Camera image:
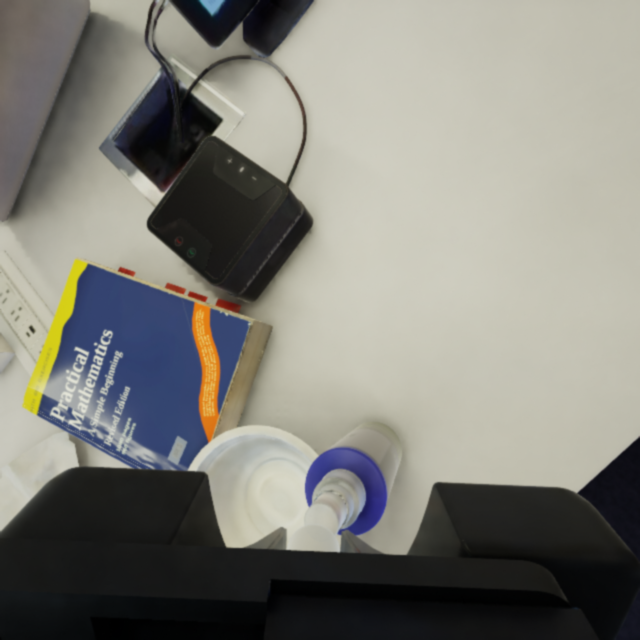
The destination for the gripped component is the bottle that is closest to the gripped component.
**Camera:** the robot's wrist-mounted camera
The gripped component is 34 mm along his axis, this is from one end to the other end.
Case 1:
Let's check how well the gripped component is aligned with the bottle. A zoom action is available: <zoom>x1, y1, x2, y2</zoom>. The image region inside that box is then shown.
<zoom>260, 470, 390, 600</zoom>
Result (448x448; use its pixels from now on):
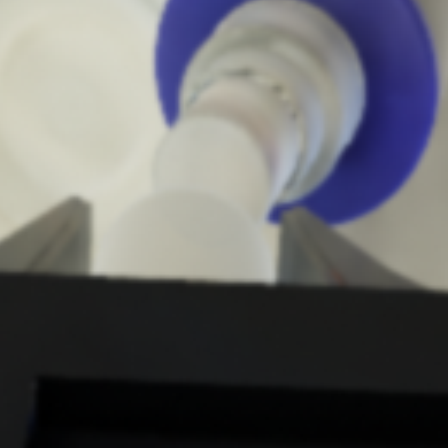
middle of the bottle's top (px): [209, 183]
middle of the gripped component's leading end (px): [183, 288]
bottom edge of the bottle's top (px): [209, 251]
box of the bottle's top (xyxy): [149, 116, 269, 251]
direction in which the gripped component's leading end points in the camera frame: [0.00, 0.26, 0.97]
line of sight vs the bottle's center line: 25.5 deg
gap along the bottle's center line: 22.6 mm
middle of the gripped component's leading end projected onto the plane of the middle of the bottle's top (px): [232, 212]
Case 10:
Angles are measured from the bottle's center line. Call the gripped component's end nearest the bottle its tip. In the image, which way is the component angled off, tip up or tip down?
Tip down
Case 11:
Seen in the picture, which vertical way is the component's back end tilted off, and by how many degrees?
Up, 6.7°
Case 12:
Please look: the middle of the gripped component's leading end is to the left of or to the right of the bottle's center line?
right
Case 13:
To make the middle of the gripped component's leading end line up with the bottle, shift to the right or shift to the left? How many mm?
3.2 mm left
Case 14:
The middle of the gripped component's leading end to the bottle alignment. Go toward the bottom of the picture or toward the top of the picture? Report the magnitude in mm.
3.5 mm up
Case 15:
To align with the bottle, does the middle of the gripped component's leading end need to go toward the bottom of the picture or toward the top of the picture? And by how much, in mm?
3.5 mm up
